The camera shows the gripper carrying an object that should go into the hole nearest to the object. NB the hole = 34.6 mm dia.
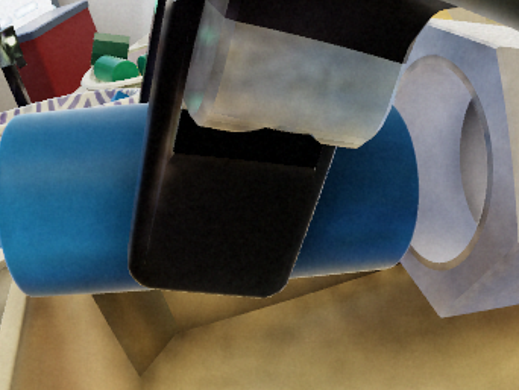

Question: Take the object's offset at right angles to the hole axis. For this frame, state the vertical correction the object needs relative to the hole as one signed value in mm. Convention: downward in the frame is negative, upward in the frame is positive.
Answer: +3.0 mm

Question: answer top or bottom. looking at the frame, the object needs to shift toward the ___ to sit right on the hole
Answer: top

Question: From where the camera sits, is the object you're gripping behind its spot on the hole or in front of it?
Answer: Behind

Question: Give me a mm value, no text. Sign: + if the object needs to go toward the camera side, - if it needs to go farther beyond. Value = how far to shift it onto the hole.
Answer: 1.9
